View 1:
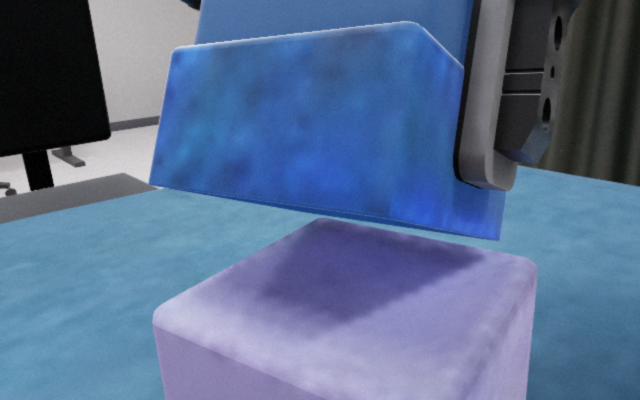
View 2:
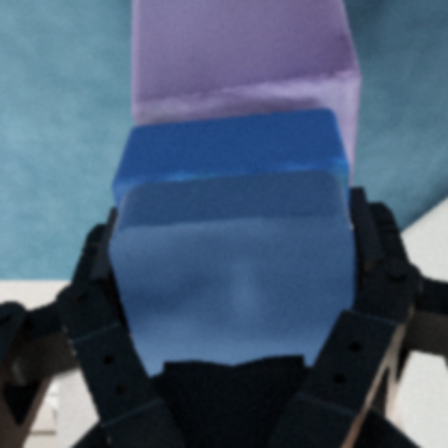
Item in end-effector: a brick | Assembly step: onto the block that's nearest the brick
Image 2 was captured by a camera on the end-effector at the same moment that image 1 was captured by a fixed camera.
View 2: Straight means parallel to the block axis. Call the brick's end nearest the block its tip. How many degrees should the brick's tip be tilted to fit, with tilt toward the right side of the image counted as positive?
-3°
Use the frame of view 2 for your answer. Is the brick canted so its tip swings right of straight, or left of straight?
Right
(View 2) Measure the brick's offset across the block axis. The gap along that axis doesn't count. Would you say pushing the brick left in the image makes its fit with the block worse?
Yes
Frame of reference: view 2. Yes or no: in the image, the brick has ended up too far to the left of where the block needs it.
Yes
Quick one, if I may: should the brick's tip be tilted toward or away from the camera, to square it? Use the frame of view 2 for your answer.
Toward
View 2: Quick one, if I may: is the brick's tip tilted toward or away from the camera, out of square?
Away
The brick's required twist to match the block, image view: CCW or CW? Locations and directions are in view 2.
CCW
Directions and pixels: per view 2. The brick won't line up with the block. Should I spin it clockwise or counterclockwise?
Spin it 2° counterclockwise.
